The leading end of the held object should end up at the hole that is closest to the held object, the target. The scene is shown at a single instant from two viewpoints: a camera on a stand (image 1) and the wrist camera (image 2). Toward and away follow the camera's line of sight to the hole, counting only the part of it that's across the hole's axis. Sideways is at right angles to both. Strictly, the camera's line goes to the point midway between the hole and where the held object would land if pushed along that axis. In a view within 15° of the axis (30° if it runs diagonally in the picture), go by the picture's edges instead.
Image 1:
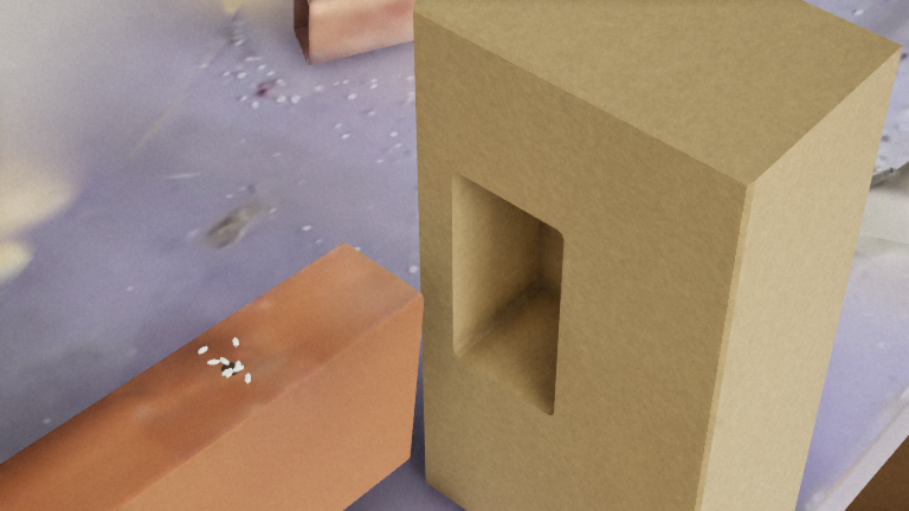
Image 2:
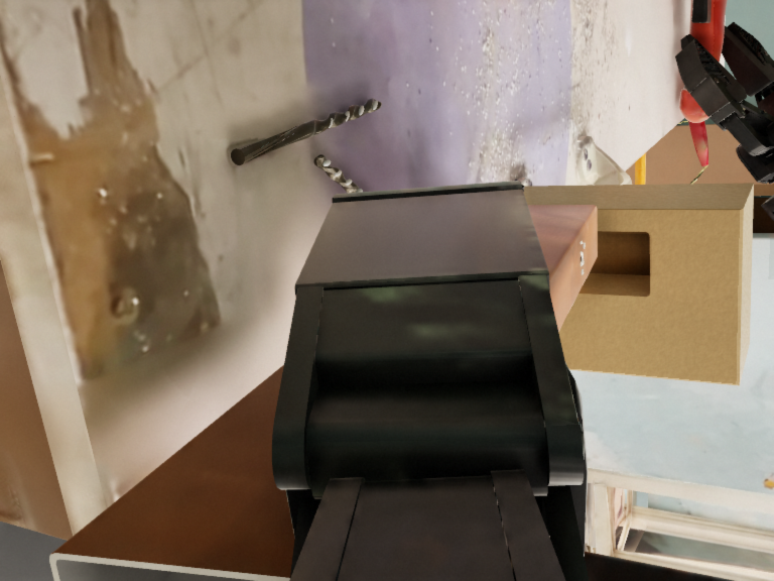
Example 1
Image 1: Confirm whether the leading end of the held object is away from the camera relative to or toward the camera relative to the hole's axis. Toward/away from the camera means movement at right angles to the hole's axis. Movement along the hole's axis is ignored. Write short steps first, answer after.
Image 1: leading end at (376, 354), hole at (504, 298)
Image 2: leading end at (536, 232), hole at (584, 262)
Let g be the gap along the axis, d the offset away from image 1's camera, and s the offset downward in image 1
s ≈ -6.7 mm
In image 1 it looks 22.7 mm out along the axis: 0.84 g + 0.54 d + 0.01 s = 22.7
In image 2 it looks -18.7 mm across the axis (right is positive): -0.99 d + 0.16 s = -18.7
Solving: g = 15.7 mm, d = 17.8 mm
Answer: Away
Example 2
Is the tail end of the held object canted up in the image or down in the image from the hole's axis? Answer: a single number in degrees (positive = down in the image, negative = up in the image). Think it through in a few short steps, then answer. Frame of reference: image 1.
Leading end at (376, 354)
30 mm back along its center line: (247, 446)
If it were straight, that would be at (250, 459)
The difference has a component of 11.7 px up in the image
At about 6.23 px/mm, that's 11.7 / 6.23 = 1.9 mm
Its tail end leans asin(1.9 / 30) = 4° that way, so its leading end points down in the image
Answer: -4
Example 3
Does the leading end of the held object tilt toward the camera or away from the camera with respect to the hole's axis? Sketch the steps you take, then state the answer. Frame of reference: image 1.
If it were straight, the held object would be seen about 62° from end-on
It's seen about 57° from end-on
Its tail end leans 62 - 57 = 5° toward the camera, so its leading end points away from the camera
Answer: Away
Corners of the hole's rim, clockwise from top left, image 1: (451, 169), (564, 233), (553, 418), (453, 354)
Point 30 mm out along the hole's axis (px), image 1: (382, 403)
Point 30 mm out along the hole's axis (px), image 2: (560, 289)
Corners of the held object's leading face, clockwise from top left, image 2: (477, 205), (597, 204), (597, 259), (480, 257)
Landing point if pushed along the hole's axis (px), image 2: (550, 220)
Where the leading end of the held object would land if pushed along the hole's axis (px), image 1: (437, 303)
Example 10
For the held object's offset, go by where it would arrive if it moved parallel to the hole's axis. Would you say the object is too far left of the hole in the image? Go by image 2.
Yes
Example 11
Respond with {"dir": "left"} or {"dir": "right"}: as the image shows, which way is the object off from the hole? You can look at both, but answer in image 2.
{"dir": "left"}
